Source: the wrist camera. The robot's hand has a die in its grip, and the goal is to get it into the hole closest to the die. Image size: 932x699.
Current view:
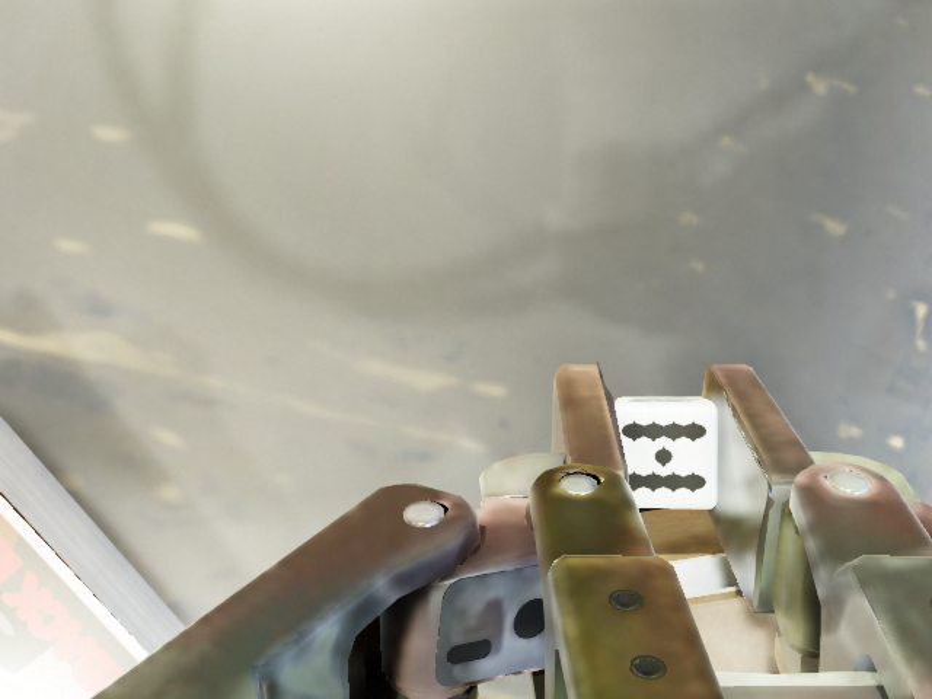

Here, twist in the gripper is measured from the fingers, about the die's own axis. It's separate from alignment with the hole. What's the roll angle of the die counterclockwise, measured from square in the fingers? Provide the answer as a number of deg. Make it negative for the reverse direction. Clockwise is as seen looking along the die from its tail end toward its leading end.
-9.9

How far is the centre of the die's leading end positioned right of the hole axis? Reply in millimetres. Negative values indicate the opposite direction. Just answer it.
-4.1

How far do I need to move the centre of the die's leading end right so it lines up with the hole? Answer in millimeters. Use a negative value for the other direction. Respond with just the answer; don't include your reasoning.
4.1

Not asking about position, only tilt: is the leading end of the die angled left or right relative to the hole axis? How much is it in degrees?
left, 8.4°

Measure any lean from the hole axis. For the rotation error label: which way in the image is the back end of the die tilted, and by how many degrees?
Right, 8.4°

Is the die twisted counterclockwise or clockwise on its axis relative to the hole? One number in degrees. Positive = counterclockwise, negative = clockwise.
-8.6

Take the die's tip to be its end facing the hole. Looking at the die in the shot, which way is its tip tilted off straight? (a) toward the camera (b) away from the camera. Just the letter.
a

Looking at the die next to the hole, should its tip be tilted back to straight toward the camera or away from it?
Its tip should be tilted back away from the camera.

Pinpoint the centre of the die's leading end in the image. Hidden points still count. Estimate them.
(663, 501)

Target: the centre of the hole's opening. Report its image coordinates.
(702, 574)

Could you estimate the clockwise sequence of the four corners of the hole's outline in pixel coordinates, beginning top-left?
(637, 569), (745, 553), (774, 580), (654, 599)

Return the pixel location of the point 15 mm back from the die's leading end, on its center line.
(662, 404)

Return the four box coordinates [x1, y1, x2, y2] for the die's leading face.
[610, 492, 717, 511]

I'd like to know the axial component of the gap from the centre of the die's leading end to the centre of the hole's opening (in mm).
12.3 mm

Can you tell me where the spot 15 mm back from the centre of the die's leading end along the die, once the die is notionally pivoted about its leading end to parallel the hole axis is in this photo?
(648, 406)

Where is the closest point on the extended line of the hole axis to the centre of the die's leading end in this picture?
(690, 497)

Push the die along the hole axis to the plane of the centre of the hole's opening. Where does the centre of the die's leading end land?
(675, 578)
